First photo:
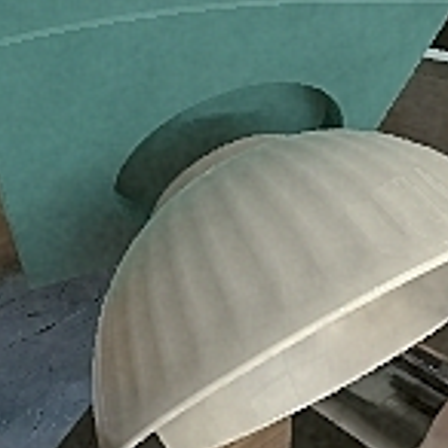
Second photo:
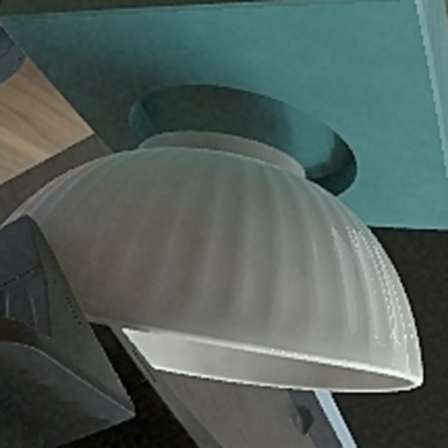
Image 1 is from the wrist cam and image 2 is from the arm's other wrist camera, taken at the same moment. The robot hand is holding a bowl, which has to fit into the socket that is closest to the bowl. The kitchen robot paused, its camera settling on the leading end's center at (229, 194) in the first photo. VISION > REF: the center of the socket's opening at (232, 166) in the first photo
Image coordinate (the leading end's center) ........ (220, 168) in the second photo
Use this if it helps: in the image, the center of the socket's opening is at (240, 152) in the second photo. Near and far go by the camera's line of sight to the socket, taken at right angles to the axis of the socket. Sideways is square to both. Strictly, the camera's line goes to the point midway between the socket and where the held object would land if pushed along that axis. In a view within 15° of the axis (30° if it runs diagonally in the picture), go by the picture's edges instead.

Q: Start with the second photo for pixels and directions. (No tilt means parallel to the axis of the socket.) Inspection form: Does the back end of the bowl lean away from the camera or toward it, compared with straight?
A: The back end leans 3° away from the camera.
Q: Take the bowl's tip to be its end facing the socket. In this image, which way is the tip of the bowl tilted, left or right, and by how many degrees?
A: Left, 6 degrees
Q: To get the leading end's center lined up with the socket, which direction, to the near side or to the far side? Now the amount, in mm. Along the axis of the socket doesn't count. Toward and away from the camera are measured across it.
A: far side, 1.3 mm
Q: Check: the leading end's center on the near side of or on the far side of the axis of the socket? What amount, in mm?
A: near side, 1.3 mm
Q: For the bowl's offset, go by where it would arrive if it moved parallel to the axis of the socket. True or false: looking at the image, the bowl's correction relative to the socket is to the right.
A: True
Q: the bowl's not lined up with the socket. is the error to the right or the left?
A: to the left
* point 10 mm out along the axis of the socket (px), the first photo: (244, 191)
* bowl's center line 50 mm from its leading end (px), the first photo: (308, 326)
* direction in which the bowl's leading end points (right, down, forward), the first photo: [-0.41, -0.86, 0.32]
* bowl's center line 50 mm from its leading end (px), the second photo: (193, 315)
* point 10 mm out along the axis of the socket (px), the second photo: (233, 178)
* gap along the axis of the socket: 8.2 mm
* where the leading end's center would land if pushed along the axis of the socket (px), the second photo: (227, 147)
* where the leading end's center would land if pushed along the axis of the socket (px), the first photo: (220, 174)
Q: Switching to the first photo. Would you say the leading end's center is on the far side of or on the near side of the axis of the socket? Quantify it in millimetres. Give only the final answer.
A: far side, 2.0 mm
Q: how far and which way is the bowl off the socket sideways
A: 4.7 mm left
